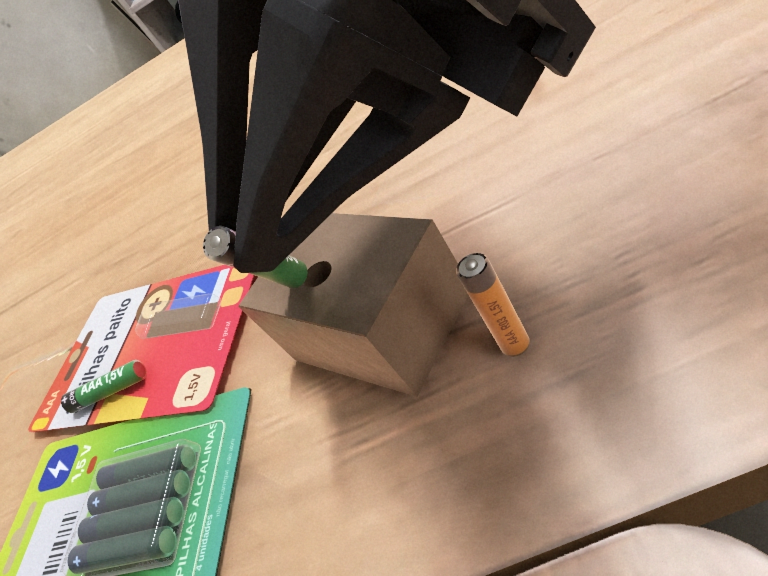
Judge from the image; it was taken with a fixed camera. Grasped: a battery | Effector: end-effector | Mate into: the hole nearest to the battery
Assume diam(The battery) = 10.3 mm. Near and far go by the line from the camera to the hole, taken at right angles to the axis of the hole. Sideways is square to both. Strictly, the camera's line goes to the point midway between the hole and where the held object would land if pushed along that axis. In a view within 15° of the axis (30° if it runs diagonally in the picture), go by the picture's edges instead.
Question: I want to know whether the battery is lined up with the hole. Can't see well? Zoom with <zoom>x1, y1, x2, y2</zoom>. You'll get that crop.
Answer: <zoom>250, 220, 350, 320</zoom>
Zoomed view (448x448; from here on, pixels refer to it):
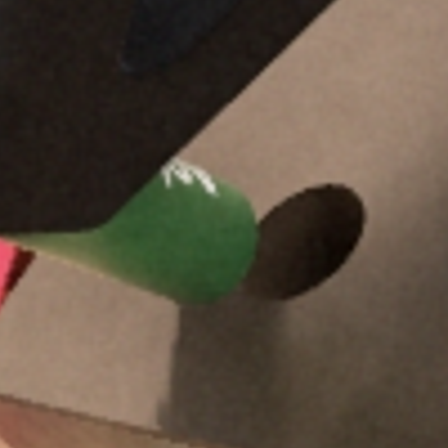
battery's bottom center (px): [204, 242]
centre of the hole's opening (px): [300, 242]
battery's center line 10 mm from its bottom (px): [135, 215]
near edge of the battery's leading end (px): [246, 280]
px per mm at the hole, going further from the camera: 7.6
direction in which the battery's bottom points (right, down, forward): [0.38, 0.19, 0.90]
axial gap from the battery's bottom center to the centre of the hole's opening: 5 mm
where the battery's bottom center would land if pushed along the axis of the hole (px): [236, 278]
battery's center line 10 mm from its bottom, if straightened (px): [132, 162]

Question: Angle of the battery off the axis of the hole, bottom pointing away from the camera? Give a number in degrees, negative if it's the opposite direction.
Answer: 23.9

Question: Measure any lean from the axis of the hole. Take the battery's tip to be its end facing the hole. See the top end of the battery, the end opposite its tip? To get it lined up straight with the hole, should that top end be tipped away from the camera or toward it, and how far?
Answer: Away from the camera, 23.9 degrees.

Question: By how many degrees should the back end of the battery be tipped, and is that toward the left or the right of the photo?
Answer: 14.1°, toward the right.

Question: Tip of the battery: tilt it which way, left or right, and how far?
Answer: 14.1° to the left
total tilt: 27.5 degrees
